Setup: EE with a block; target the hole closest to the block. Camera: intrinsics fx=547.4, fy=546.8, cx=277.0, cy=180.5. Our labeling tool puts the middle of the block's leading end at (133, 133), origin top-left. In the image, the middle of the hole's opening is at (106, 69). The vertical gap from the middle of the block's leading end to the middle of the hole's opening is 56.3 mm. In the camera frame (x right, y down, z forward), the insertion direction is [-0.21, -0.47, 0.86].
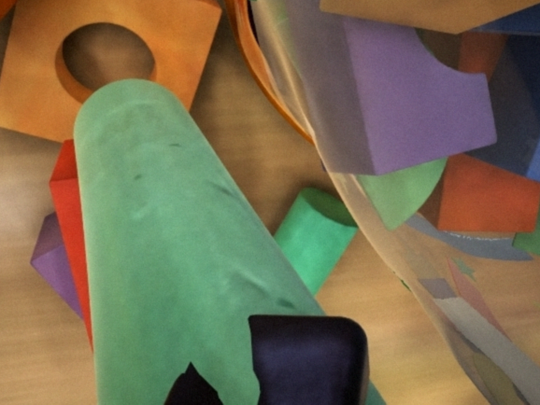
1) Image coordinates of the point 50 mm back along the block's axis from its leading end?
(159, 202)
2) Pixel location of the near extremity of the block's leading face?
(140, 78)
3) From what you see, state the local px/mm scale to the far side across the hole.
2.4
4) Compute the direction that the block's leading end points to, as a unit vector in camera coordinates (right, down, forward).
[-0.35, -0.42, 0.84]
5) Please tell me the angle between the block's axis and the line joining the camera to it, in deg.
21°
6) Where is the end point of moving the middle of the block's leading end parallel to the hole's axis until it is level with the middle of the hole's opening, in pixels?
(136, 80)
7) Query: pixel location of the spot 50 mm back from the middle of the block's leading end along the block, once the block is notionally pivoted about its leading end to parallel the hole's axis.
(129, 212)
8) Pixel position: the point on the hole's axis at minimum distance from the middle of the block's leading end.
(96, 121)
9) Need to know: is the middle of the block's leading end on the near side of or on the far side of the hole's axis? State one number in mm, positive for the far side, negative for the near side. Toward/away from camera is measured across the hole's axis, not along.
2.4
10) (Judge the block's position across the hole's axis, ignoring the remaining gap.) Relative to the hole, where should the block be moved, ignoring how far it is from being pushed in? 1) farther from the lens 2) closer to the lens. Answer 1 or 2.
2
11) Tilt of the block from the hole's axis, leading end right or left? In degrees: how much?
Left, 8°
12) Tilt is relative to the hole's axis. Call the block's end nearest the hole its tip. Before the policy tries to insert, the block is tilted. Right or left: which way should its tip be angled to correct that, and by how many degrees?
Right, 8 degrees
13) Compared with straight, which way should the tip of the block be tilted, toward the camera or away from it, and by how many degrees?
Toward the camera, 4°
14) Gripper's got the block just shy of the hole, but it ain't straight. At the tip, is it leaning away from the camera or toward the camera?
Away
